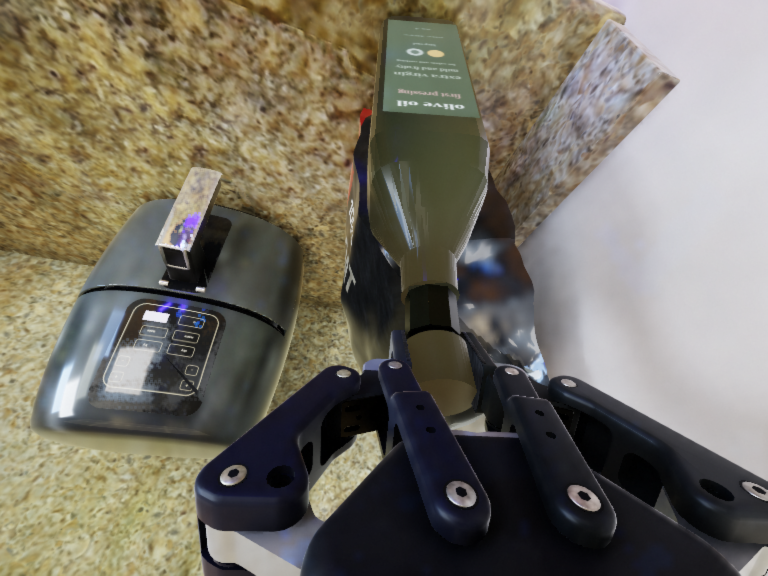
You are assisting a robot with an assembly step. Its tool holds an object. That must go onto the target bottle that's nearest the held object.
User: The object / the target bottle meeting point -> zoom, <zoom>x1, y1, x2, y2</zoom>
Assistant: <zoom>350, 290, 490, 430</zoom>
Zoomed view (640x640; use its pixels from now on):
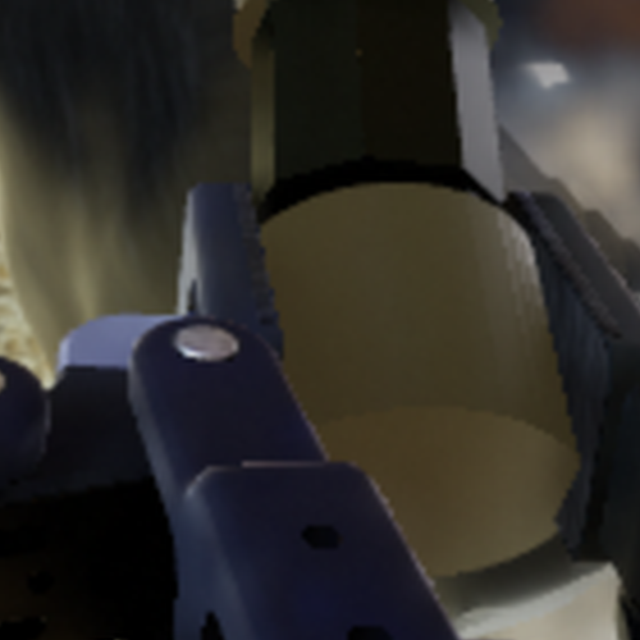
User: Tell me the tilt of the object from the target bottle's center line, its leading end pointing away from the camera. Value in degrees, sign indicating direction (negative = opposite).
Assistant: 13
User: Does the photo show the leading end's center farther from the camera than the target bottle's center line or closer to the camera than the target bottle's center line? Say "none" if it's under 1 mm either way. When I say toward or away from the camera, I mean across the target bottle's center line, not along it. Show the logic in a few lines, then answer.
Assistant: Leading end at [381, 276], target bottle at [376, 215]
Gap along the axis ≈ 5.2 mm
Pushed straight on, it lands at [378, 231]
Its miss has a component of 16.2 px farther from the camera
Scale that way ≈ 4.04 px/mm
Offset = 16.2 / 4.04 = 4.0 mm
Answer: Farther
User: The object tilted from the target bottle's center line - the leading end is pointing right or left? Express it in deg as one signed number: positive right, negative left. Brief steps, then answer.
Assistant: Leading end at [381, 276]
20 mm back along its center line: [403, 447]
If it were straight, that would be at [392, 466]
The difference has a component of 11.9 px right
At about 10.39 px/mm, that's 11.9 / 10.39 = 1.1 mm
Its back end leans asin(1.1 / 20) = 3° that way, so its leading end points left
Answer: -3
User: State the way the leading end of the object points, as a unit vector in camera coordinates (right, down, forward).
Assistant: [0.00, -0.68, 0.73]
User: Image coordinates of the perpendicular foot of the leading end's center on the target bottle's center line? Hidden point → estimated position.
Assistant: [379, 260]
